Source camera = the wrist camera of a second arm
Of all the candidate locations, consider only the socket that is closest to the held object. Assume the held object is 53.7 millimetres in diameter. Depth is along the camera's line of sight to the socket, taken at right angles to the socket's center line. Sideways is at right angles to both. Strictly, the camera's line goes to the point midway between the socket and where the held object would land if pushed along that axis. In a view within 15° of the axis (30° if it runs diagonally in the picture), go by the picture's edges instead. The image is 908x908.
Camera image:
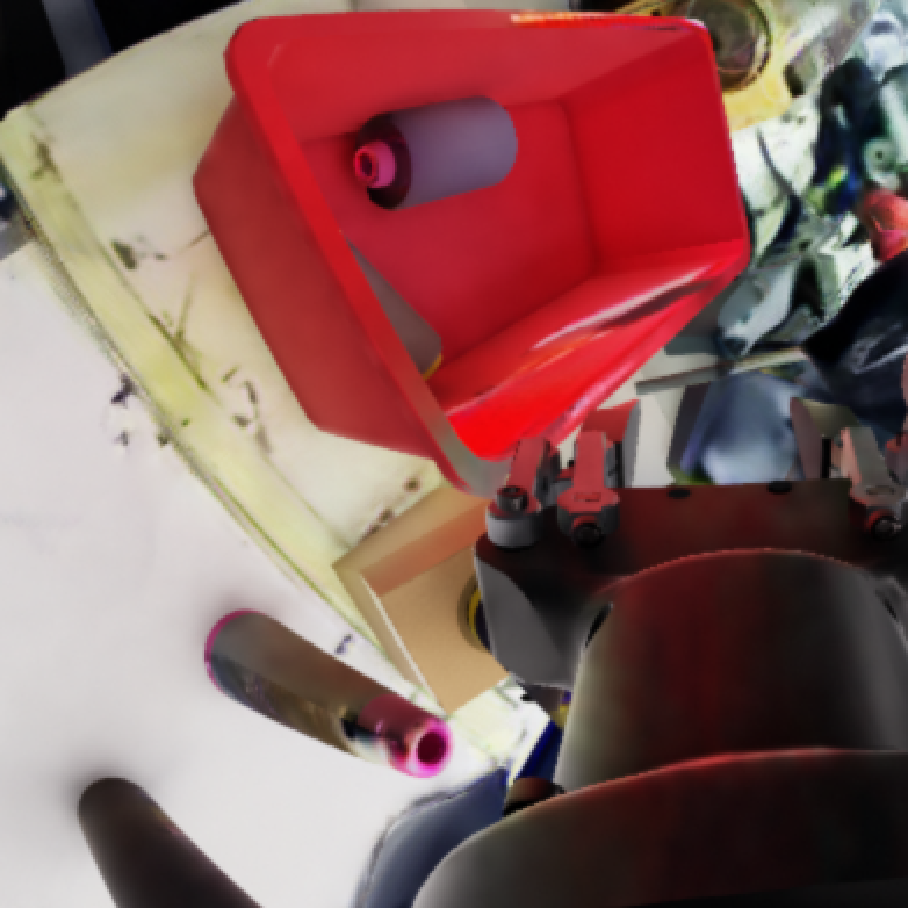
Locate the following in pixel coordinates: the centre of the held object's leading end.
[513, 610]
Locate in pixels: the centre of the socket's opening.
[508, 605]
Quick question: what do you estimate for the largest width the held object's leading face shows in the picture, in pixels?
92
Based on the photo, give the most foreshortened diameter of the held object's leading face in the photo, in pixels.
82
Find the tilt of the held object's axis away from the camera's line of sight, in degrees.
30
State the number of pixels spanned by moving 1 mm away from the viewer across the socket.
1.4
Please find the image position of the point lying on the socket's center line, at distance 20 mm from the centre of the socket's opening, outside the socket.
[526, 619]
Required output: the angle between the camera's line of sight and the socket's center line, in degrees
39
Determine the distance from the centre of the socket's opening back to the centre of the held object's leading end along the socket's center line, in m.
0.0070
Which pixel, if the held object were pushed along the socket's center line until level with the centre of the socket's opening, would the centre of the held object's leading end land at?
[507, 605]
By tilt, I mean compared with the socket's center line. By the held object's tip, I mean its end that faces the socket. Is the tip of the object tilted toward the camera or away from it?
away
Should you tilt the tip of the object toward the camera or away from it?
toward
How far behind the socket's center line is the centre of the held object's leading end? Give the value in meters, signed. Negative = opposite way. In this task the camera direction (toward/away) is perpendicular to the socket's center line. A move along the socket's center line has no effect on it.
-0.0002
